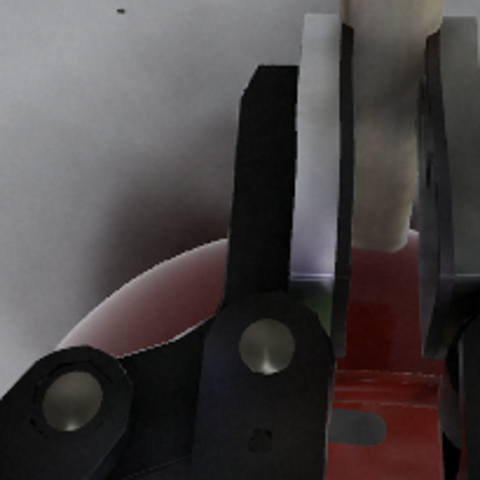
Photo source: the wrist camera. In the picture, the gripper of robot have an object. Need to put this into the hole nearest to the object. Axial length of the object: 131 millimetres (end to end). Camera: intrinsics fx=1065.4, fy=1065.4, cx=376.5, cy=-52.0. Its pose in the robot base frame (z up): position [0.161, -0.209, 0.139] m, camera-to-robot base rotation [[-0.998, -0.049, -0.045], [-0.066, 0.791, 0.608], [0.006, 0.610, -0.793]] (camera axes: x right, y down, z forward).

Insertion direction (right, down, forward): [-0.07, 0.79, 0.61]

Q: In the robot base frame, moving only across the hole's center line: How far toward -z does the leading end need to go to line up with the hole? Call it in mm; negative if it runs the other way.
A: -9

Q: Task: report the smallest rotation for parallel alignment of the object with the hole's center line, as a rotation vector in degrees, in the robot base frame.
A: [13, 0, -1]
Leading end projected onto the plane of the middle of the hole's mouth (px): (352, 381)
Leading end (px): (366, 237)

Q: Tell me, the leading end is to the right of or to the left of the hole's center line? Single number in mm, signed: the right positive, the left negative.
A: 0

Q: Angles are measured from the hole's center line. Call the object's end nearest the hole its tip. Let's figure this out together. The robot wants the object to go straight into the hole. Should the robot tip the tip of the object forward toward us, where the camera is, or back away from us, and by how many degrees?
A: Forward toward us, 13 degrees.

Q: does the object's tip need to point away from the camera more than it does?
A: no
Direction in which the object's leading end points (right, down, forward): [-0.05, 0.64, 0.77]

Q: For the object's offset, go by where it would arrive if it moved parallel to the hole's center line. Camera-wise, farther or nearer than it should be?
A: Farther

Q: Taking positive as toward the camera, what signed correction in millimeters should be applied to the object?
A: +9 mm

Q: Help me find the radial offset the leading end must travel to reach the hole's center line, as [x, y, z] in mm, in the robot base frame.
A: [1.0, 0.0, 9.2]
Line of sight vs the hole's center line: 28°
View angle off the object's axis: 25°
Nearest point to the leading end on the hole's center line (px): (360, 283)

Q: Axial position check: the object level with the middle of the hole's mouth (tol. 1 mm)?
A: No
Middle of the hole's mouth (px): (346, 426)
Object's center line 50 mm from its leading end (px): (382, 76)
